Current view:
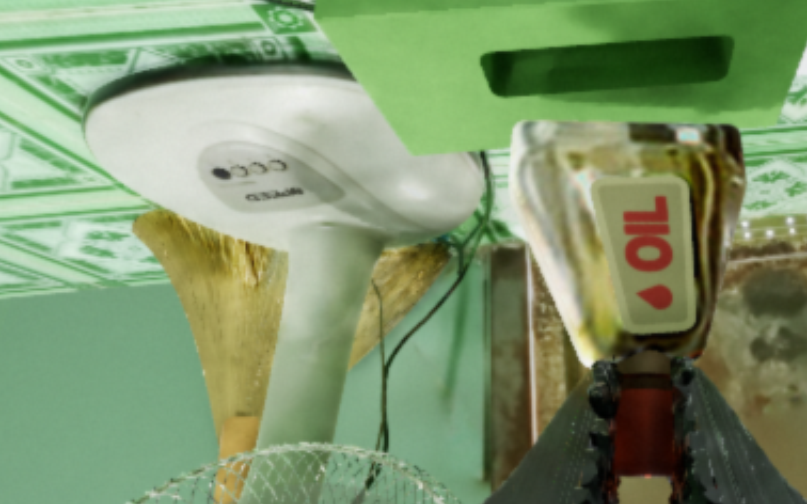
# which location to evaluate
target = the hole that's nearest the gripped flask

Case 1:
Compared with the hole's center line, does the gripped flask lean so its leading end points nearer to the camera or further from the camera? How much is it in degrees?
Further, 1°

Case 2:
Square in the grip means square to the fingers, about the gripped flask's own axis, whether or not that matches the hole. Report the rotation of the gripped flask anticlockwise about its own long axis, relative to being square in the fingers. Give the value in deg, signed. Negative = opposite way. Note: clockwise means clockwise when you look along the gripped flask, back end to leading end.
-9

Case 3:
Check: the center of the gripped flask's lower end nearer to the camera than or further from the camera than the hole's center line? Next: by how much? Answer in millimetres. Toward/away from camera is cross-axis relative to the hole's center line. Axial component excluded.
Further, 6 mm

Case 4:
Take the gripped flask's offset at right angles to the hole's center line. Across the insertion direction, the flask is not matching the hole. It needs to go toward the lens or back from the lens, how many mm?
Toward the lens, 6 mm.

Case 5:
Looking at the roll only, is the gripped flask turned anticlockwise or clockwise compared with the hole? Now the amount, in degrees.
Clockwise, 9°

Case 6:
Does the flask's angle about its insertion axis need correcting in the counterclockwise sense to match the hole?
Yes.

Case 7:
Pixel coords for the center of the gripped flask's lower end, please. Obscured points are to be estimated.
(627, 132)

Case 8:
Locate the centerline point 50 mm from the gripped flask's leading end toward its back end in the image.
(650, 406)

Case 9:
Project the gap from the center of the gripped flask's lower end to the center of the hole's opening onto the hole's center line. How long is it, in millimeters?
11 mm

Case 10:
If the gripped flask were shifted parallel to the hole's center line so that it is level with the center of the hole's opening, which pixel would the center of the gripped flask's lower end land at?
(622, 83)
